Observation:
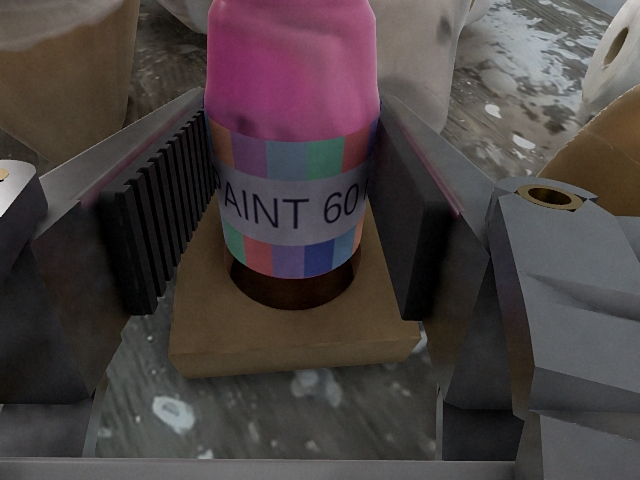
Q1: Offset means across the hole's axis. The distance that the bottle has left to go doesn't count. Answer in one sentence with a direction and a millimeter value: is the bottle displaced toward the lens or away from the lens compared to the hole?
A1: It is displaced 2.4 mm away from the lens.
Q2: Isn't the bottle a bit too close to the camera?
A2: No
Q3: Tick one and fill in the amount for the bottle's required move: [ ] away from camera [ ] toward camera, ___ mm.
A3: Toward camera, 2.4 mm
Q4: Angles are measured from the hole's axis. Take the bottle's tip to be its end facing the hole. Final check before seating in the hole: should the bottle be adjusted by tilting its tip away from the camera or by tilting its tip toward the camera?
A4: It should be adjusted by tilting its tip 12° away from the camera.
